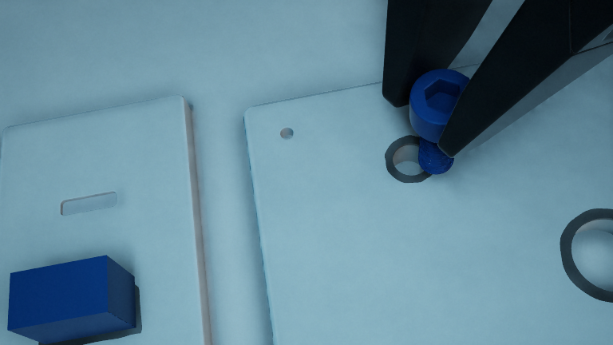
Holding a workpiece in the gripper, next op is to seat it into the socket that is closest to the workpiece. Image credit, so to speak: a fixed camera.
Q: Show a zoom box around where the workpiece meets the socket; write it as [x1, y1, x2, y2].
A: [330, 80, 490, 240]
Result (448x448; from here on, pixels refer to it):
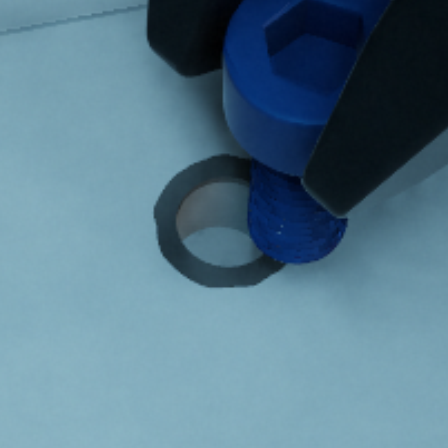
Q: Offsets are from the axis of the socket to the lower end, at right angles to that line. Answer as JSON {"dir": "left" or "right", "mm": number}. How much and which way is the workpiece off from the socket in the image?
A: {"dir": "right", "mm": 5.8}
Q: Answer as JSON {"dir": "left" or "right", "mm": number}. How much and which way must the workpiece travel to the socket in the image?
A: {"dir": "left", "mm": 5.8}
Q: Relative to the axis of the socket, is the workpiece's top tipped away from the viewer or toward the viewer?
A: Toward
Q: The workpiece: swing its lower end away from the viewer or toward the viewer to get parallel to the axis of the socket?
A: Toward
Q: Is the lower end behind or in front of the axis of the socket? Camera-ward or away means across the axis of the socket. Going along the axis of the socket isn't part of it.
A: In front
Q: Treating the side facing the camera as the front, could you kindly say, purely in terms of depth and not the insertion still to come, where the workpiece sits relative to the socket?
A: In front of it
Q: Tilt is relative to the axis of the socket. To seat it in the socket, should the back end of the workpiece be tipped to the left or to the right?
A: right
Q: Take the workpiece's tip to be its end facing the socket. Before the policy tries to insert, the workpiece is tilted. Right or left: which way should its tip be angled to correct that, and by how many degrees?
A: Left, 3.9 degrees
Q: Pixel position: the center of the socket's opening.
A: (226,221)
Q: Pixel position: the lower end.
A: (296,223)
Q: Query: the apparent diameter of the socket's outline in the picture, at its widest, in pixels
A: 102 px
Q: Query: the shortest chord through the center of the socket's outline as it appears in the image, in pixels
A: 89 px
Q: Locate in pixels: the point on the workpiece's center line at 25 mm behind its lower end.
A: (308,71)
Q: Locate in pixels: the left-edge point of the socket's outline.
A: (176,212)
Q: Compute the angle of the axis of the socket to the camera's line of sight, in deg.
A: 27.1°
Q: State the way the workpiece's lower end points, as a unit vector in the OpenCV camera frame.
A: [0.16, 0.41, 0.90]
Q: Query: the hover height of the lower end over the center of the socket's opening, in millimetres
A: 4.3 mm
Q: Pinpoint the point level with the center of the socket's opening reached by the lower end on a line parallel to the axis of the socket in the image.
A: (291,245)
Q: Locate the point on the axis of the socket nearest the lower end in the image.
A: (230,198)
